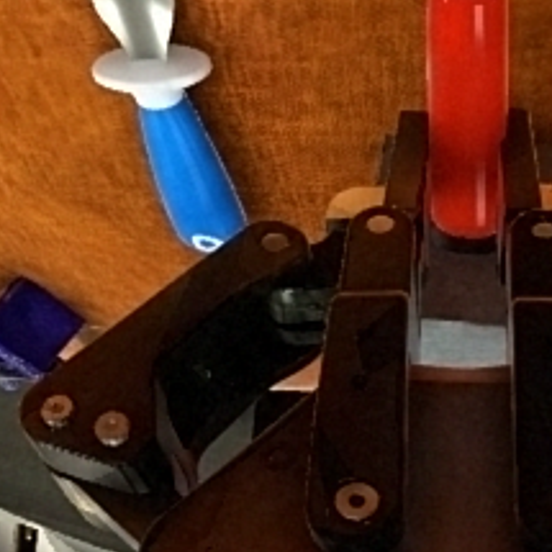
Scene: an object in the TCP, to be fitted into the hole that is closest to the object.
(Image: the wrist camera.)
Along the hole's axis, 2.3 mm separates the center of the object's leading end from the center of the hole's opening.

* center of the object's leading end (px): (468, 229)
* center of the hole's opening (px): (468, 234)
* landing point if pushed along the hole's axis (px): (468, 233)

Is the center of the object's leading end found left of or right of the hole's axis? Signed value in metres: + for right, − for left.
0.000

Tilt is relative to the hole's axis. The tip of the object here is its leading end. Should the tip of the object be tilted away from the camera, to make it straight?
Yes

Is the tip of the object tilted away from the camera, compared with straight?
No
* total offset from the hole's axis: 0.000 m
